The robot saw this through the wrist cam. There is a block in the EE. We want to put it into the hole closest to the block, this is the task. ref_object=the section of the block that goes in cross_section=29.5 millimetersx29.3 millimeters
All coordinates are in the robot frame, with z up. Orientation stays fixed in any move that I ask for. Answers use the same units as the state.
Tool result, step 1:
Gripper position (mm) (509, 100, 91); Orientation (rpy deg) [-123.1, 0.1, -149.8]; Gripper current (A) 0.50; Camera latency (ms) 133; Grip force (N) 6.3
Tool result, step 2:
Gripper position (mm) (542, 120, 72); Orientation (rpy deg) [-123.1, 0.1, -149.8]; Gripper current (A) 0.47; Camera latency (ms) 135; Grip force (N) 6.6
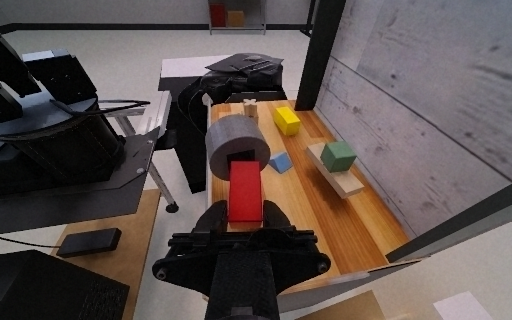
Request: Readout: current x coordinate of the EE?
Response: 542
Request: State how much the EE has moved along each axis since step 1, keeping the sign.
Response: (33, 20, -19)
